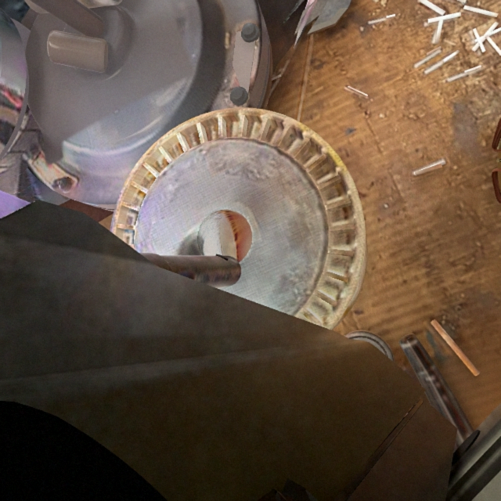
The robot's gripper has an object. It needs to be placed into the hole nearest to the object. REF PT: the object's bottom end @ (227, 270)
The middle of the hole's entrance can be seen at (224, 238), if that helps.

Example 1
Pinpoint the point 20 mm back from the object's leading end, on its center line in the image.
(210, 272)
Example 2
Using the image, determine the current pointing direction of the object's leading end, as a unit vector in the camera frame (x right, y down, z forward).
[0.28, 0.01, 0.96]
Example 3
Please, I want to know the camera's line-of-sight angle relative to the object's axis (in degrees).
20°
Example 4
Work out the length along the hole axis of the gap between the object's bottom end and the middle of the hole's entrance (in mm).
2.9 mm
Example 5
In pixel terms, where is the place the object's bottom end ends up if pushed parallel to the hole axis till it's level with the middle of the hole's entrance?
(229, 271)
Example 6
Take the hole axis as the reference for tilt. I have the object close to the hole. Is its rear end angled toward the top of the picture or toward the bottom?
Bottom
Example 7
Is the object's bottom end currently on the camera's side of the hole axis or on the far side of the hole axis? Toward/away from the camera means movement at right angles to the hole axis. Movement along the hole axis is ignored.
camera's side
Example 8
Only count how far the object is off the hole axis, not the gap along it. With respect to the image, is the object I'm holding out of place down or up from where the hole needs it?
down
